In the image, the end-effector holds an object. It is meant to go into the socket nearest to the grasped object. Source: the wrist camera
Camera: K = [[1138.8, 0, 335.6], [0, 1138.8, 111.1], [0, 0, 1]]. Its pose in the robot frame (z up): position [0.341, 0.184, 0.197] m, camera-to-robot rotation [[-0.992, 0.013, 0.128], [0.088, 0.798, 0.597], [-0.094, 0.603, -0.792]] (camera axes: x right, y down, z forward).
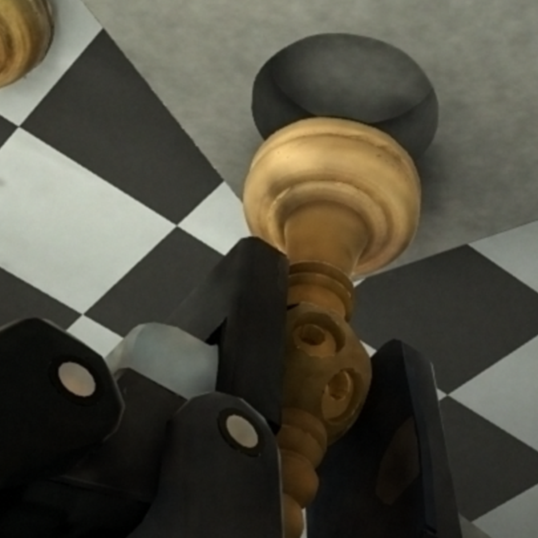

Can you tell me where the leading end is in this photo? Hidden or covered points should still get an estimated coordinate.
(335, 181)
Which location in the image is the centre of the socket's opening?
(344, 111)
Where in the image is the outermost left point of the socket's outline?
(250, 97)
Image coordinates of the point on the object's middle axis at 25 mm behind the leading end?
(318, 290)
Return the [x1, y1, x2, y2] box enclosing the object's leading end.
[251, 113, 421, 244]
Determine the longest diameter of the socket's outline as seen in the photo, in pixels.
188
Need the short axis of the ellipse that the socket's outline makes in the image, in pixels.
147
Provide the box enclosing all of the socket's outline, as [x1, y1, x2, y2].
[252, 33, 438, 181]
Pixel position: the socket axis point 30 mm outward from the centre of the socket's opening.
(325, 236)
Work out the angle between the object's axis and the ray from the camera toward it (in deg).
40
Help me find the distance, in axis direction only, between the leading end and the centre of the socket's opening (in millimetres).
8.1
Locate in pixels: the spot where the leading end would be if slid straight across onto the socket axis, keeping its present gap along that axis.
(339, 142)
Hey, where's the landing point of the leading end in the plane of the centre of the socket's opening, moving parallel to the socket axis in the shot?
(340, 150)
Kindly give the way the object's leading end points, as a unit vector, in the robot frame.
[0.00, 0.02, -1.00]
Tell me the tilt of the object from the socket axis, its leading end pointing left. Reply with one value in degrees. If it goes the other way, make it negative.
0
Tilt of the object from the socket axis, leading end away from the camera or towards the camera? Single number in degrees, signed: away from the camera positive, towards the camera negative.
1
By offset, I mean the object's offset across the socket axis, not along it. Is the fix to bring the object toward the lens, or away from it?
Toward the lens, 8.4 mm.
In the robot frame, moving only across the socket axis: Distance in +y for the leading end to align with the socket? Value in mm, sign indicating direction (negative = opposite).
-8.3
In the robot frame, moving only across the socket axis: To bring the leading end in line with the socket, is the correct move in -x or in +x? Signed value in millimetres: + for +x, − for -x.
-1.4
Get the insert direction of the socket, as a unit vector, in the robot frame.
[0.00, 0.00, -1.00]
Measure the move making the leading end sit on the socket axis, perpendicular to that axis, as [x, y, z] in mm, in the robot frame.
[-1.4, -8.3, 0.0]
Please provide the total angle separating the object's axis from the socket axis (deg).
1
